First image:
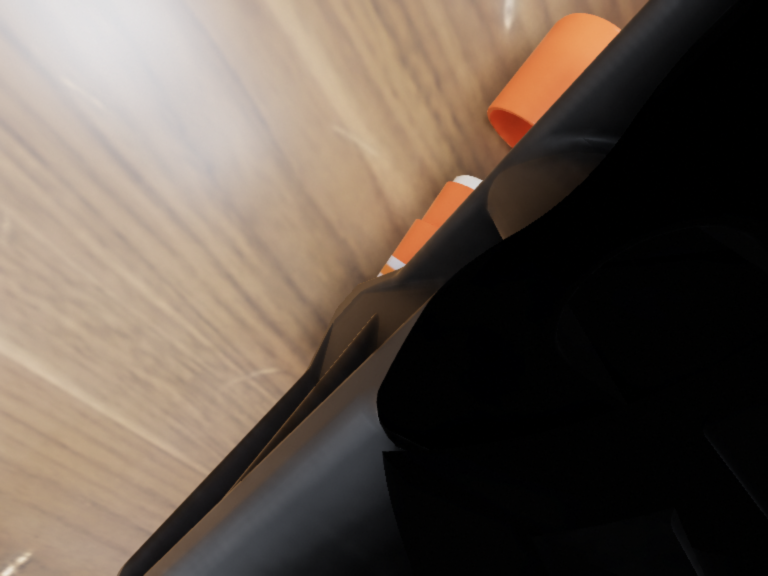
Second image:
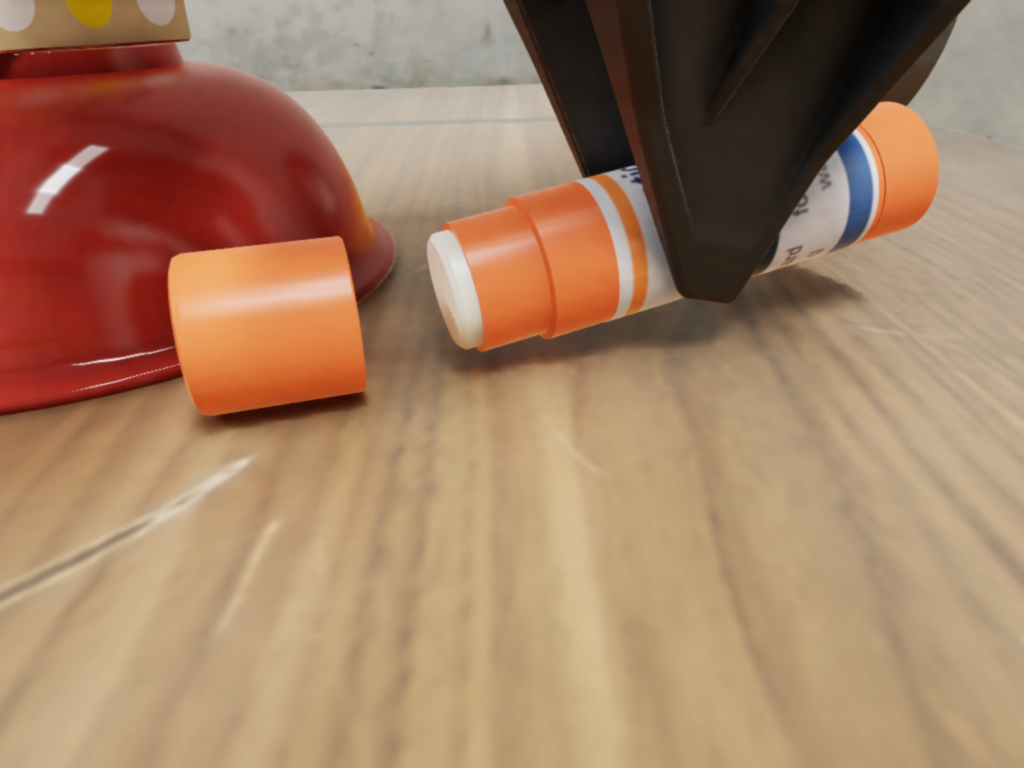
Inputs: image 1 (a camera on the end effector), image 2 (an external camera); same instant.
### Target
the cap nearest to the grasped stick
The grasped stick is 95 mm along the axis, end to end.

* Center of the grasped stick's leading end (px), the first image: [490, 196]
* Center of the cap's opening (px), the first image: [526, 141]
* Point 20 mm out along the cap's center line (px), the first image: [474, 203]
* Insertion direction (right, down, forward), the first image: [0.62, -0.76, -0.19]
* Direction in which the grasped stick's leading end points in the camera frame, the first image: [0.56, -0.83, -0.07]
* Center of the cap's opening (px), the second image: [352, 314]
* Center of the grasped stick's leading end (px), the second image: [443, 293]
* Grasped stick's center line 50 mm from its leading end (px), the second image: [694, 222]
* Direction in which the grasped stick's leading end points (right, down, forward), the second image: [-0.93, 0.30, -0.21]
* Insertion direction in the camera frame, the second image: [-0.95, 0.16, -0.26]
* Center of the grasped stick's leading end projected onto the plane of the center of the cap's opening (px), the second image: [350, 306]
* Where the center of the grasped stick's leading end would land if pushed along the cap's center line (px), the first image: [531, 146]
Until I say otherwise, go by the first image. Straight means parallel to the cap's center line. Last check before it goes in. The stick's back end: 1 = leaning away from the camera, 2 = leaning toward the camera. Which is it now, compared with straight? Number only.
2
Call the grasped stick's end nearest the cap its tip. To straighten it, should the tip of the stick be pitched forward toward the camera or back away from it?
The tip should be pitched forward toward the camera.
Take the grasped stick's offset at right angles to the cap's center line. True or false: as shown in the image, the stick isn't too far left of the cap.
True
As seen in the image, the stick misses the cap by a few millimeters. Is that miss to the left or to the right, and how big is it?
To the right, 1.9 mm
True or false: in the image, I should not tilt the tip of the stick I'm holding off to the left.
True
